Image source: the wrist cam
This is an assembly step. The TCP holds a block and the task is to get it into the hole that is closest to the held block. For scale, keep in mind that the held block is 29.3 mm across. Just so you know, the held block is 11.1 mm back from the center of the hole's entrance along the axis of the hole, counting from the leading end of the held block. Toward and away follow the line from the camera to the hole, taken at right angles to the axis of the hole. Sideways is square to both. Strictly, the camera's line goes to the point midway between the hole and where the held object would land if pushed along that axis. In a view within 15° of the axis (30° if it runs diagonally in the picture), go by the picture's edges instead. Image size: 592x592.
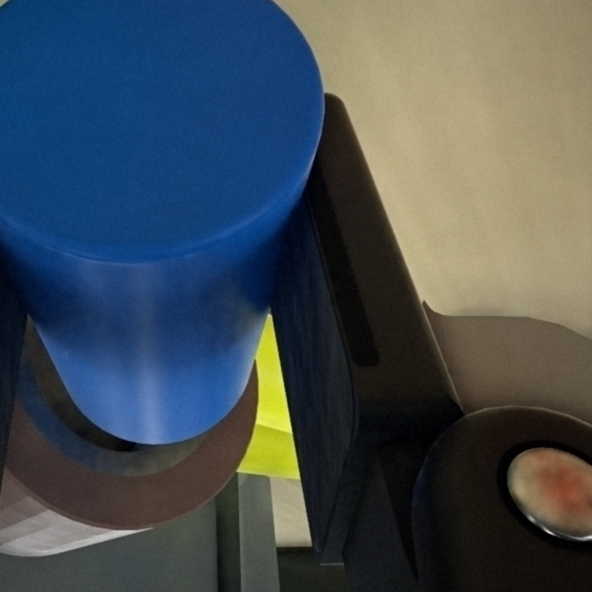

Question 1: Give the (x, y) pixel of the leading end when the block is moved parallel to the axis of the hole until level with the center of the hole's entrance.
(125,369)
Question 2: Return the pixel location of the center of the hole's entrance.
(122,355)
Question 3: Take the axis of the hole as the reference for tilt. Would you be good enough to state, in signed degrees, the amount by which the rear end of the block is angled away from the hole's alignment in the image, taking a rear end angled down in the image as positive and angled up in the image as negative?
-17°
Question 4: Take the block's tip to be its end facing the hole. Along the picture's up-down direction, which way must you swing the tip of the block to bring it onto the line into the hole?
Upward
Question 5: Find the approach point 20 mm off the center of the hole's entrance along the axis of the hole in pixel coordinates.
(178,312)
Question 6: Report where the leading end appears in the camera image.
(155,347)
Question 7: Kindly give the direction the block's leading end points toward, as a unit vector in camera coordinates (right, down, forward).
[0.05, 0.45, 0.89]
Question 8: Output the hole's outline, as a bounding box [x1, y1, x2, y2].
[30, 268, 204, 451]
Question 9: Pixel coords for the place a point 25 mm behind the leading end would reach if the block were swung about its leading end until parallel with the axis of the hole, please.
(244,283)
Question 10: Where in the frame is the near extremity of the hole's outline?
(49,408)
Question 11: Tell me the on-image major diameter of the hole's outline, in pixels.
191
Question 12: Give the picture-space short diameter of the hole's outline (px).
165
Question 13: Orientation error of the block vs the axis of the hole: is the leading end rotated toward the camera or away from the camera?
Away
